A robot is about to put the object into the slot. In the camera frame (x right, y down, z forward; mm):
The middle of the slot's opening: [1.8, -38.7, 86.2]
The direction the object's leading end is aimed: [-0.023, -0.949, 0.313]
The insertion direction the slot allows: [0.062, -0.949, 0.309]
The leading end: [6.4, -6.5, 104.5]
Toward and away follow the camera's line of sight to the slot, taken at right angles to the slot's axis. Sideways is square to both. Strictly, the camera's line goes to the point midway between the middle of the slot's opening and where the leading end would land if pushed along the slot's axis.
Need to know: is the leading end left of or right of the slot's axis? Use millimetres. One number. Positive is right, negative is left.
5.8
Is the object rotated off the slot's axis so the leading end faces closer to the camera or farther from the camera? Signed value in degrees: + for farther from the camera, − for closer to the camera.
0
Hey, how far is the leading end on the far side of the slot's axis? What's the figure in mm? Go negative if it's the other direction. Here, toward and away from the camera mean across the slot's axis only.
27.4
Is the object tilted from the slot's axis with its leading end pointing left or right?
Left
